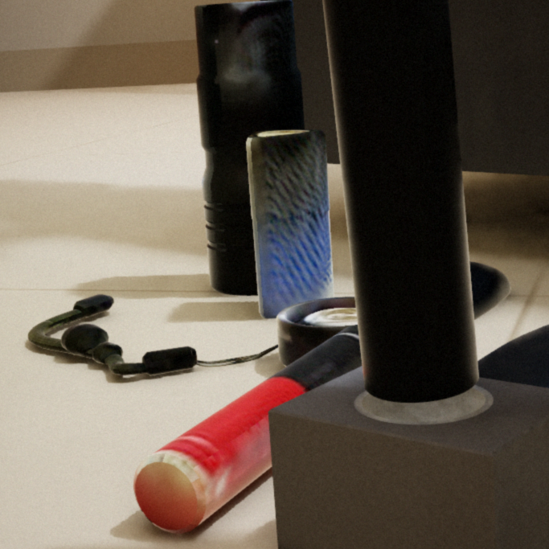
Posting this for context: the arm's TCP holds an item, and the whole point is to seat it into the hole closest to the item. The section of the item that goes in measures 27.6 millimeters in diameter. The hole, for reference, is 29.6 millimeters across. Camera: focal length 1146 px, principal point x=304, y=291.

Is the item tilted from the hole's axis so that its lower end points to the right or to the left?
Right
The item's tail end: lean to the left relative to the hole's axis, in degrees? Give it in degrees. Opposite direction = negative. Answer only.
3
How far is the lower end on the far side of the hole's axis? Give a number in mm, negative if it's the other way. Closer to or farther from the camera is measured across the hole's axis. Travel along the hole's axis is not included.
0
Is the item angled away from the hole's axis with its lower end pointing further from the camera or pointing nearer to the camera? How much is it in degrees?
2° further
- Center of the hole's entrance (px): x=423, y=400
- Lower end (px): x=421, y=382
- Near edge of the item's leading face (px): x=422, y=403
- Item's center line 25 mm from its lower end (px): x=412, y=283
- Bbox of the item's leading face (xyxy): [364, 363, 479, 403]
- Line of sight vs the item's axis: 70°
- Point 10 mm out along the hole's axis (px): x=421, y=360
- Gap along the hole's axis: 4 mm
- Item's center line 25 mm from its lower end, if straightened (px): x=417, y=282
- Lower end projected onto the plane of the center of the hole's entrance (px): x=422, y=400
